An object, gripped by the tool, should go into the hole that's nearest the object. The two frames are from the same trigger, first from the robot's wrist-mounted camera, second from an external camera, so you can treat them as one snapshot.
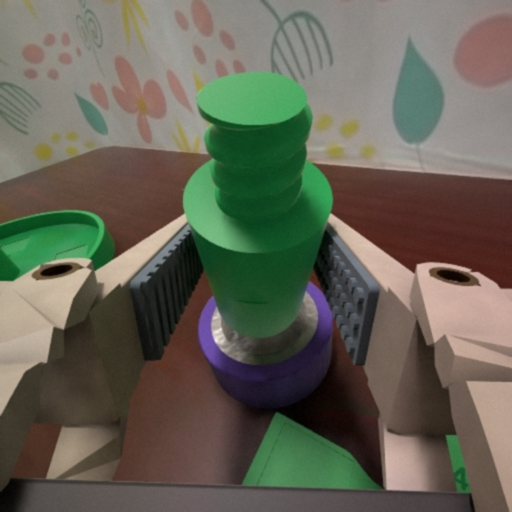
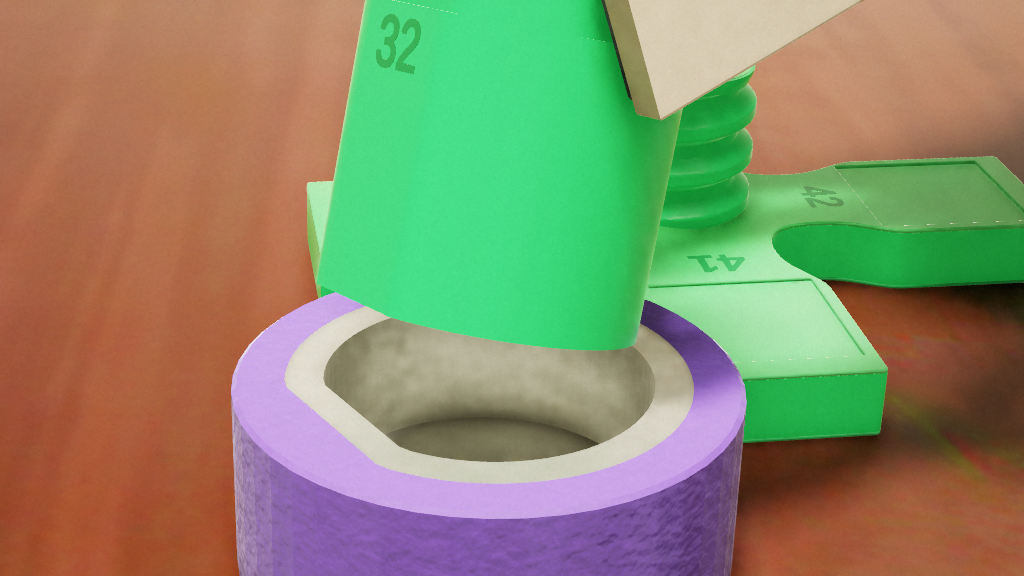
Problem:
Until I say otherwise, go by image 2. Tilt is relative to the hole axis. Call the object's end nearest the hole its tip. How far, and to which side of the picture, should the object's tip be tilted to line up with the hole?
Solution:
9° to the right
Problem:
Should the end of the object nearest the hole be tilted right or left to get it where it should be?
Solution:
right
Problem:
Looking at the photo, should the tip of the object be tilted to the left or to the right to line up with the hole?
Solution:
To the right.
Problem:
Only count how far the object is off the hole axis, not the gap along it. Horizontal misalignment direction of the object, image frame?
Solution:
left
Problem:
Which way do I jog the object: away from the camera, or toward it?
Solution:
away
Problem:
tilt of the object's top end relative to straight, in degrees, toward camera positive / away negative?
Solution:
-17°
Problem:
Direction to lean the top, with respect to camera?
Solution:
Toward the camera.
